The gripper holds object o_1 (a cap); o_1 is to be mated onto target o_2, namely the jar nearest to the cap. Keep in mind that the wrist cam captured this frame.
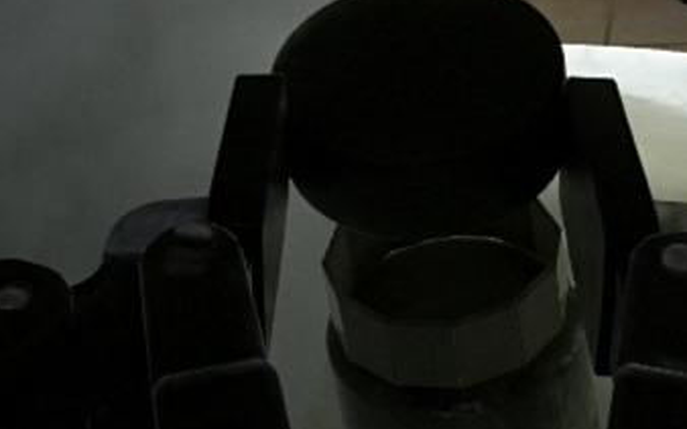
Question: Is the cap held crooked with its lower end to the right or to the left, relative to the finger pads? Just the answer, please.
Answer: right

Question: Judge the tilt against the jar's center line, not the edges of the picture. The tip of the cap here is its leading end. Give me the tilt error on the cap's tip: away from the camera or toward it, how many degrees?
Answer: Away from the camera, 11°

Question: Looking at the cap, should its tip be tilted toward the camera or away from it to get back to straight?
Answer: toward

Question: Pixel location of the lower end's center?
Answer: (425, 134)

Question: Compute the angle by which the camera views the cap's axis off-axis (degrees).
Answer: 47°

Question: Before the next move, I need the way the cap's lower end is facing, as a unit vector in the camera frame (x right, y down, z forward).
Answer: [0.15, 0.84, 0.53]

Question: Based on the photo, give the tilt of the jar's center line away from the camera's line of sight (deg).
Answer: 53°

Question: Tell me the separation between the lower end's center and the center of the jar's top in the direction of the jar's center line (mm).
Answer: 21 mm

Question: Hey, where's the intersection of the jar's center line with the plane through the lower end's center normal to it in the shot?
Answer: (423, 134)

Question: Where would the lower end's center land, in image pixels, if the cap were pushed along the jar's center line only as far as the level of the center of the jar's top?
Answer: (443, 246)
